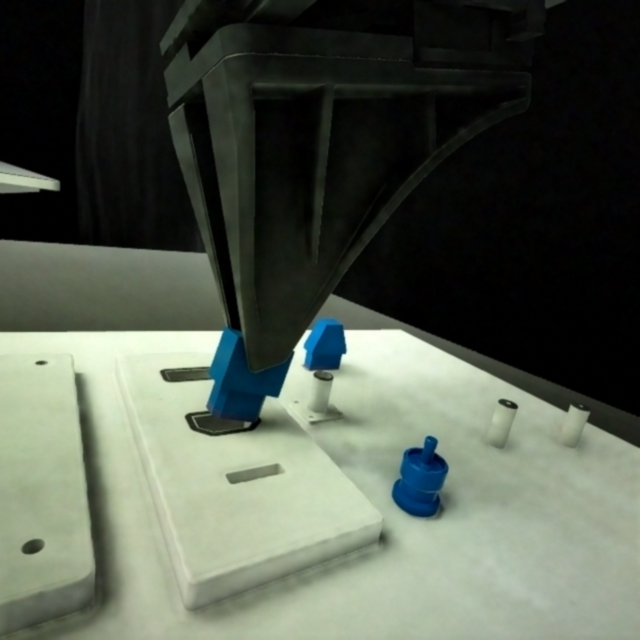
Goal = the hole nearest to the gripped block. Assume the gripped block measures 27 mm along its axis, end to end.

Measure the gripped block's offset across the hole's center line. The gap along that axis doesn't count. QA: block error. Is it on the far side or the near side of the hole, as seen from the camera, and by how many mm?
Near side, 1.1 mm
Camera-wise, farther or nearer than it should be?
Nearer
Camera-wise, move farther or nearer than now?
Farther
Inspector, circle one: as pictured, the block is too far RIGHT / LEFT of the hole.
Right
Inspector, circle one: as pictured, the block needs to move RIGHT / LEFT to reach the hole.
Left
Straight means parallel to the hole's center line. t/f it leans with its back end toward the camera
false
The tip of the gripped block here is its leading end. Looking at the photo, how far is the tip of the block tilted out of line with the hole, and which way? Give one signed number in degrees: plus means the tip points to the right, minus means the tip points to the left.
-11.7°
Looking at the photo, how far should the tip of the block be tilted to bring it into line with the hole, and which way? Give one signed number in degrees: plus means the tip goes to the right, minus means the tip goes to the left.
11.7°
